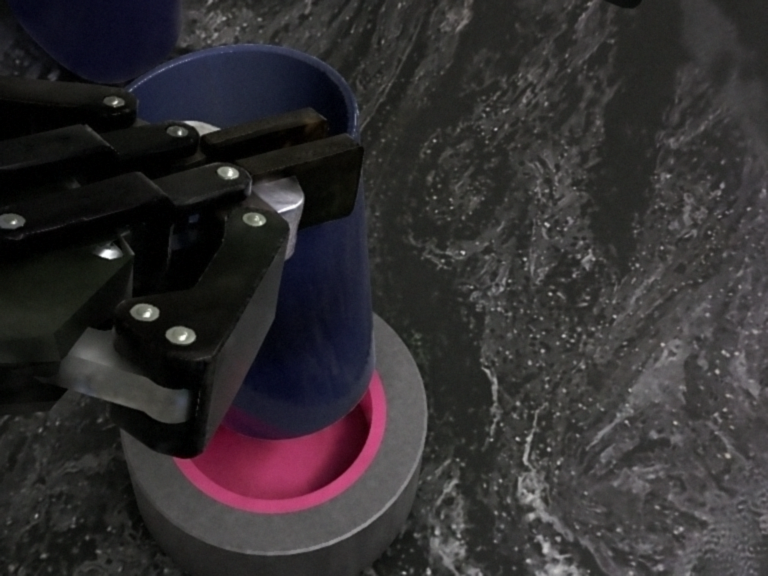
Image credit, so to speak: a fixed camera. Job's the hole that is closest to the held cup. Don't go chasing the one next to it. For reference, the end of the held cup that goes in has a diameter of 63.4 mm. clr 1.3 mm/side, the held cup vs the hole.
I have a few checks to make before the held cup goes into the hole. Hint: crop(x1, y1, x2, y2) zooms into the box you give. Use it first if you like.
crop(140, 150, 550, 560)
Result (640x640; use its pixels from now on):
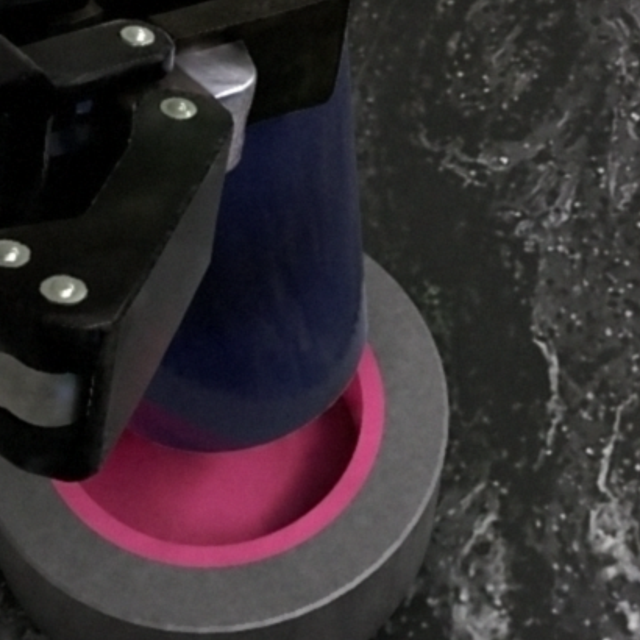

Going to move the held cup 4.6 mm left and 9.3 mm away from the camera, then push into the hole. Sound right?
No. That move goes the wrong way. Swing the held cup's upper end 9.0 deg right and 10.8 deg toward the camera, pivoting on its lower end. Move the held cup 4.6 mm left and 9.3 mm toward the camera. Then guide it straight in.

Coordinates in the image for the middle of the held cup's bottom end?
(230, 343)

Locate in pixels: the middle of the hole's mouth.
(210, 404)

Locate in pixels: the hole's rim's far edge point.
(206, 272)

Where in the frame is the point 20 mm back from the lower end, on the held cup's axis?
(213, 283)

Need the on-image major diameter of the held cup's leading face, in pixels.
278 px

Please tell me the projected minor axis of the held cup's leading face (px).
211 px

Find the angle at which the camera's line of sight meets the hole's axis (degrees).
27.2 deg

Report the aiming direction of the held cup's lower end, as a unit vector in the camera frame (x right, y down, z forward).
[0.12, 0.67, 0.73]

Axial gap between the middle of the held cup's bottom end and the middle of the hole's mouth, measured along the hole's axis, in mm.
9.9 mm

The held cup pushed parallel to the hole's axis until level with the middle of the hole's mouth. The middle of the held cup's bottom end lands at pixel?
(230, 365)
